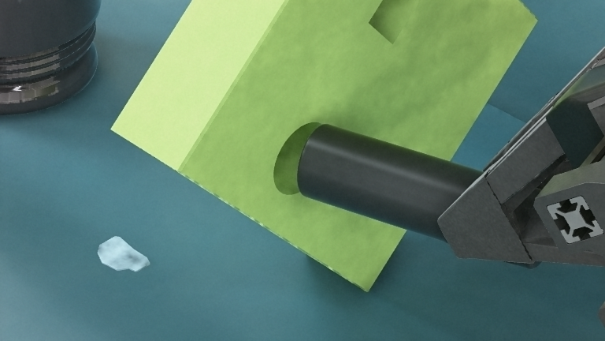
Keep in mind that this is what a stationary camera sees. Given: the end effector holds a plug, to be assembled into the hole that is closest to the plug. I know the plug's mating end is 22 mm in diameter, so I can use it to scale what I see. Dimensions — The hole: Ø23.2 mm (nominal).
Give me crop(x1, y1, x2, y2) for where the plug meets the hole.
crop(230, 30, 520, 320)
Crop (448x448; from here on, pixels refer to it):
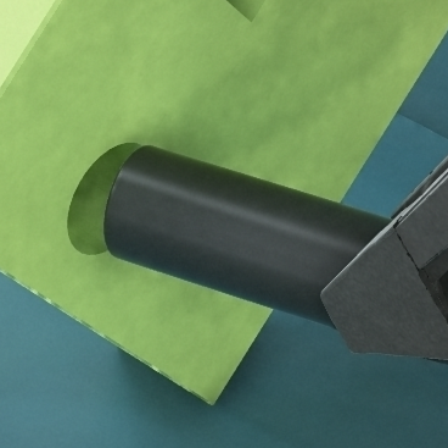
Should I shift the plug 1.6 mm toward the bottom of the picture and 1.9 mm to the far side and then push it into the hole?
No. Tilt the plug's back end 12° toward the bottom of the picture and 10° to the near side, pivoting on its leading end. Then make that move, and push it straight in.
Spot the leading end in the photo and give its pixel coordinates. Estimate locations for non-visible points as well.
(130,200)
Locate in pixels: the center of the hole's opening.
(111,199)
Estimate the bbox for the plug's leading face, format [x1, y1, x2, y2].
[101, 143, 159, 257]
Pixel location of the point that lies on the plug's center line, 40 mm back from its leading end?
(323,261)
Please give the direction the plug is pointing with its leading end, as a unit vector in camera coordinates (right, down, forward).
[-0.87, -0.28, 0.41]
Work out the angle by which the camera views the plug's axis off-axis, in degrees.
66°
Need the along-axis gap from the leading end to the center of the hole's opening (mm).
5.3 mm
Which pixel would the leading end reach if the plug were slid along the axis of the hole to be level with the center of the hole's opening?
(110,188)
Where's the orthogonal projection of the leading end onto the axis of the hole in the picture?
(131,210)
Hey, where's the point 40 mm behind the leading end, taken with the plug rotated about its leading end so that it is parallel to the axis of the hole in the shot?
(289,294)
